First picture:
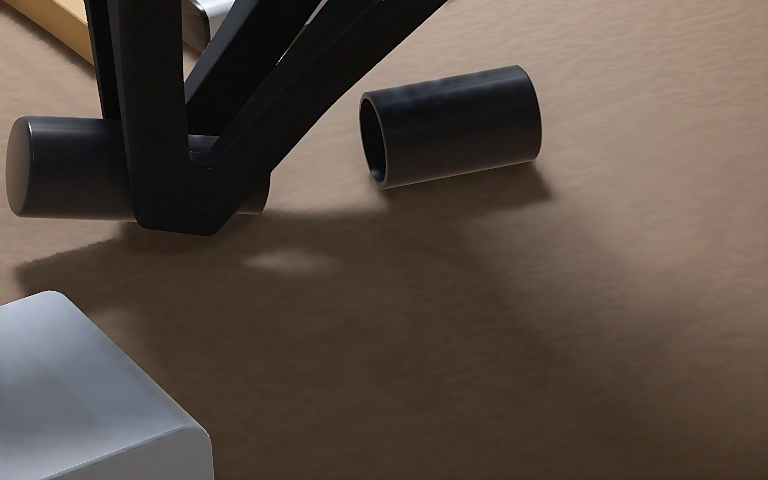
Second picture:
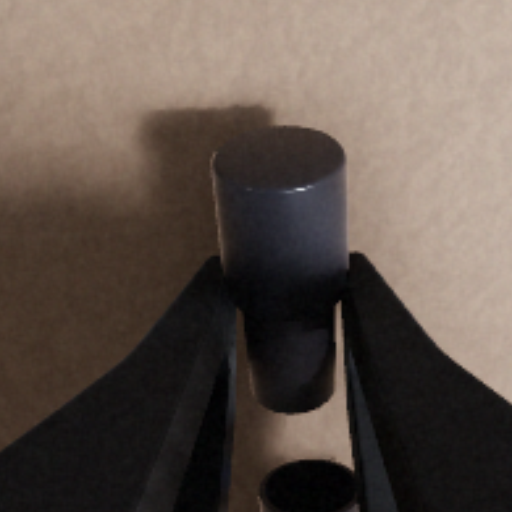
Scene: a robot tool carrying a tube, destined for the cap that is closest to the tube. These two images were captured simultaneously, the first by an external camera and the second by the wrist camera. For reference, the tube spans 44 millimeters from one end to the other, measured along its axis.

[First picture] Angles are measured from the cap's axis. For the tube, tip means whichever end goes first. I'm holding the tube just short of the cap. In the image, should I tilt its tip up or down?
Up

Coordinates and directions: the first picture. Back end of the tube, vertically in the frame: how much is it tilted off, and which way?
12.4°, up

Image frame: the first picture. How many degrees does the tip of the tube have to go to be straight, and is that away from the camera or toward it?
7.6°, toward the camera

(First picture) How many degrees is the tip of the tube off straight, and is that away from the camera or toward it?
7.6°, away from the camera

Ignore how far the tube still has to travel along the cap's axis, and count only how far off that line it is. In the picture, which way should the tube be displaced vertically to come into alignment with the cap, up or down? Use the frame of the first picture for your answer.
Up

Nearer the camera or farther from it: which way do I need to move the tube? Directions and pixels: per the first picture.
Farther from it.
